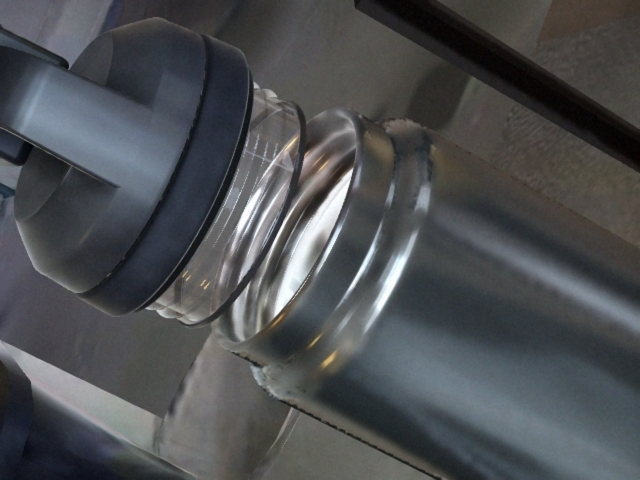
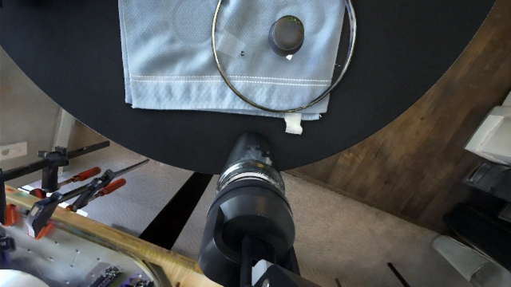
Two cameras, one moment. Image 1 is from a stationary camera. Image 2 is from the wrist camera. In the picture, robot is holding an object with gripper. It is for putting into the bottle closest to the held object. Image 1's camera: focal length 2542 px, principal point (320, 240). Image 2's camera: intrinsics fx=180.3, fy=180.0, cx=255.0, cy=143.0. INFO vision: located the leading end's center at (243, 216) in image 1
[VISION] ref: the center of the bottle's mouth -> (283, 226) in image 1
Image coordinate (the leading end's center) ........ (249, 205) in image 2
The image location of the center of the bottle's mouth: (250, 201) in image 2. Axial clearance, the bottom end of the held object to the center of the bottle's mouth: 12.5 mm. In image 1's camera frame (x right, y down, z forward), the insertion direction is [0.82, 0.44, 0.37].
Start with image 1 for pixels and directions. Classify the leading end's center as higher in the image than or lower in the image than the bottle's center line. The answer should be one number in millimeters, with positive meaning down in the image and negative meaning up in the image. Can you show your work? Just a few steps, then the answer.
Leading end at (243, 216), bottle at (283, 226)
Gap along the axis ≈ 12.5 mm
Pushed straight in, it lands at (281, 236)
Its miss has a component of 9.5 px down in the image
Scale that way ≈ 3.66 px/mm
Offset = 9.5 / 3.66 = 2.6 mm
Answer: +2.6

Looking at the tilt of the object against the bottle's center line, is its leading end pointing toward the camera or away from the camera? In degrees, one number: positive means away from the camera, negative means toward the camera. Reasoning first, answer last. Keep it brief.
Leading end at (243, 216)
50 mm back along its center line: (82, 136)
If it were straight, that would be at (85, 133)
The difference has a component of 1.4 px away from the camera
At about 1.03 px/mm, that's 1.4 / 1.03 = 1.4 mm
Its back end leans asin(1.4 / 50) = 2° that way, so its leading end points toward the camera
Answer: -2

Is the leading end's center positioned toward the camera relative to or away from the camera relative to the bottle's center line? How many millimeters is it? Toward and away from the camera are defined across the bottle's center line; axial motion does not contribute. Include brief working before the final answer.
Image 1: leading end at (243, 216), bottle at (283, 226)
Image 2: leading end at (249, 205), bottle at (250, 201)
Let g be the gap along the axis, d the offset away from image 1's camera, and s the offset downward in image 1
s ≈ 2.6 mm
In image 1 it looks 11.0 mm out along the axis: 0.94 g + 0.35 d = 11.0
In image 2 it looks -0.2 mm across the axis (right is positive): 0.81 d + 0.58 s = -0.2
Solving: g = 12.5 mm, d = -2.1 mm
Answer: 2.1 mm toward
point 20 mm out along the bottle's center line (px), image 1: (222, 194)
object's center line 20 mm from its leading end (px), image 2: (249, 216)
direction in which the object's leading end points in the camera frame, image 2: [-0.04, -0.23, 0.97]
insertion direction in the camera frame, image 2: [0.00, -0.23, 0.97]
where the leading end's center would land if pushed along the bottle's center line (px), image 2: (250, 198)

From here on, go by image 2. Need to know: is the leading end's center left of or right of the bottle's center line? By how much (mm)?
0.2 mm left
